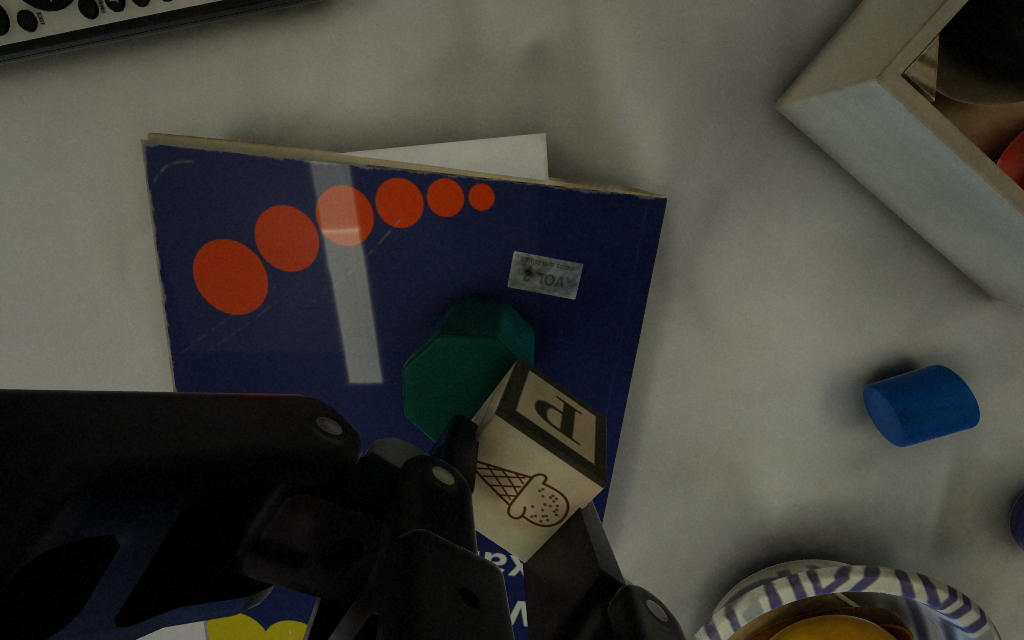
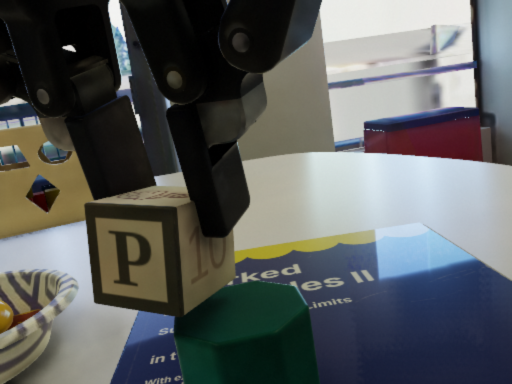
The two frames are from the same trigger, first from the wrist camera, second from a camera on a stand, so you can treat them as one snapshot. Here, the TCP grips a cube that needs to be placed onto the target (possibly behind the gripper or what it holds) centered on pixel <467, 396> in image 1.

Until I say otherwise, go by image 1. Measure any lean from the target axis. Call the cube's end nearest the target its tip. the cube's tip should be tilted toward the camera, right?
no

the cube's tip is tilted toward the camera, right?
yes

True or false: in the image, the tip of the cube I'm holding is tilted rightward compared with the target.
True

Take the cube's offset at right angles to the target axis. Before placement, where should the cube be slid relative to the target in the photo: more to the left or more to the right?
It should be slid more to the left.

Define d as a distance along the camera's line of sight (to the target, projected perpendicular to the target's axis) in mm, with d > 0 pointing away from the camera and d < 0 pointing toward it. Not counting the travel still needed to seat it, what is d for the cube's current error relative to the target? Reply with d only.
1
